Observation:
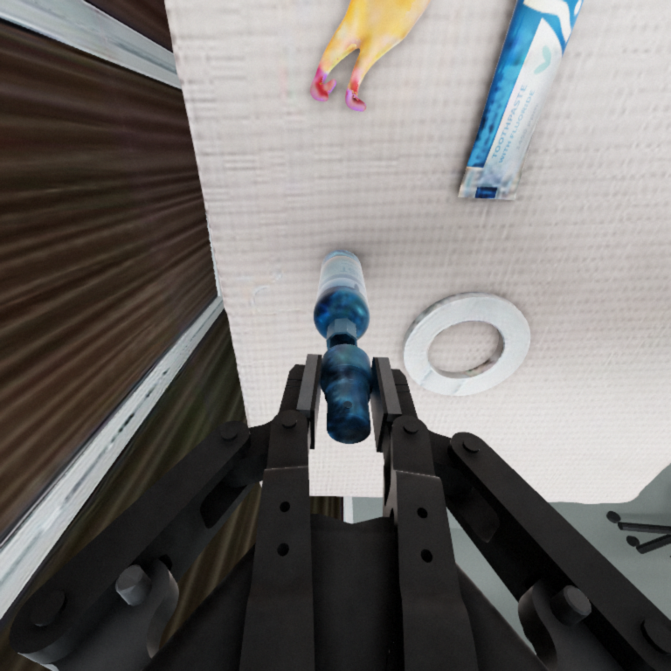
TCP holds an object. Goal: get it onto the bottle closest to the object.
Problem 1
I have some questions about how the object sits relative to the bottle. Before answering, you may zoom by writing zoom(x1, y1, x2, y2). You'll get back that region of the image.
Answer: zoom(240, 260, 440, 460)
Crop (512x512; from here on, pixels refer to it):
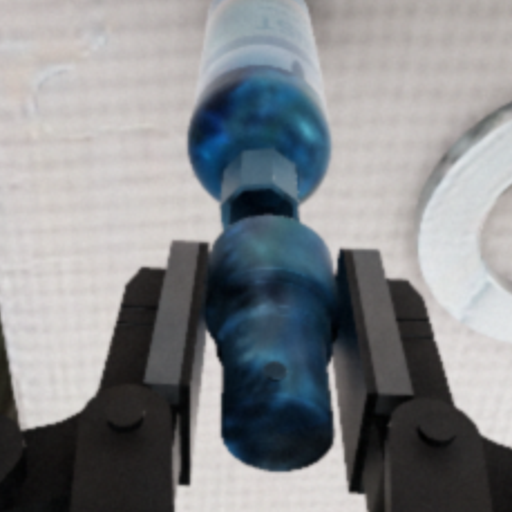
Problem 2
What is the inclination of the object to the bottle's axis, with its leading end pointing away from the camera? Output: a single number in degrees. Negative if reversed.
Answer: -1.3
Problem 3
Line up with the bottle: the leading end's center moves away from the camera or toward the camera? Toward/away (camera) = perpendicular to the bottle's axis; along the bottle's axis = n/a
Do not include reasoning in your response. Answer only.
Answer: Away
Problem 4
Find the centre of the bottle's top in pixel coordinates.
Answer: [260, 218]
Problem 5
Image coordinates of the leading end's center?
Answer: [270, 263]
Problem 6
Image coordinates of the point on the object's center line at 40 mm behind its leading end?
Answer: [270, 426]
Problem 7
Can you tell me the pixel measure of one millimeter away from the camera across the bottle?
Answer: 3.7
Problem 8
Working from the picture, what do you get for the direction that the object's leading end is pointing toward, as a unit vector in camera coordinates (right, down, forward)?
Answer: [0.03, -0.54, 0.84]
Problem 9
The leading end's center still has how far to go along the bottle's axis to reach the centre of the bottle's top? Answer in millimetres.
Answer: 23.9 mm
